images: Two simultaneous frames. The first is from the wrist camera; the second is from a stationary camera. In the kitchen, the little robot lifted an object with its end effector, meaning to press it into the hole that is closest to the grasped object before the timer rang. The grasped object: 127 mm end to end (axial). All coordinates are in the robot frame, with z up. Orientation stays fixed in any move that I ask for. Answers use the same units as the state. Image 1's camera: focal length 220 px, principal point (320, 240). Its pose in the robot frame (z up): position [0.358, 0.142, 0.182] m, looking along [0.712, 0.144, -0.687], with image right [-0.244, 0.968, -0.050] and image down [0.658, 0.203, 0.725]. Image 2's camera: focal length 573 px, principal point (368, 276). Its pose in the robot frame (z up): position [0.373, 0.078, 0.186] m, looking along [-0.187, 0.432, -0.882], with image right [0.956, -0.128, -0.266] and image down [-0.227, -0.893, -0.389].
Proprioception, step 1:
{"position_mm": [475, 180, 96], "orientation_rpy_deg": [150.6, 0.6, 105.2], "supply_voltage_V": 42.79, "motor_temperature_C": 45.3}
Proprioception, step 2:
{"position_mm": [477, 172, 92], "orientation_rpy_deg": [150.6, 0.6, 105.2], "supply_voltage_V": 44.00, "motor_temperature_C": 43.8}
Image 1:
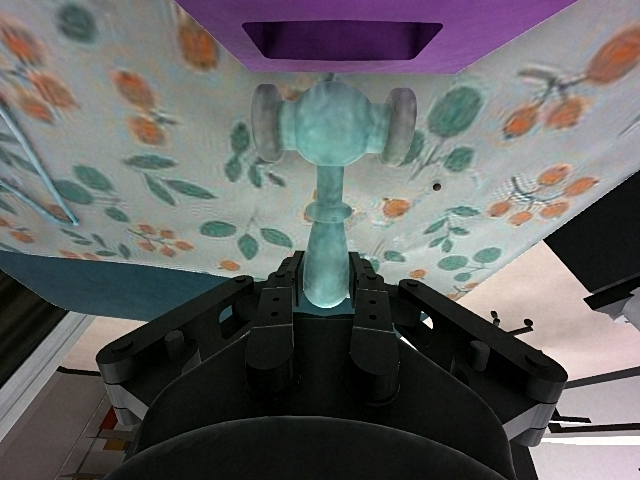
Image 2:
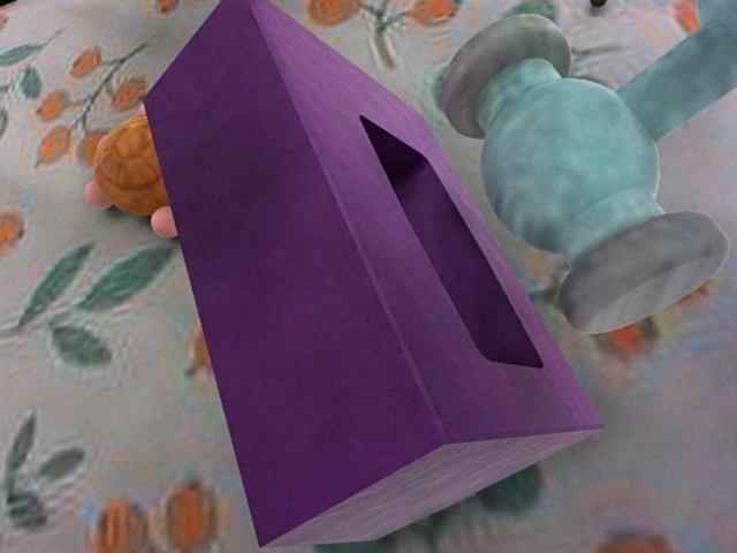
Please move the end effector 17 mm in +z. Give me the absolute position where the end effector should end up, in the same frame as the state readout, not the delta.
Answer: [477, 172, 109]

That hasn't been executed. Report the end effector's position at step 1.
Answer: [475, 180, 96]
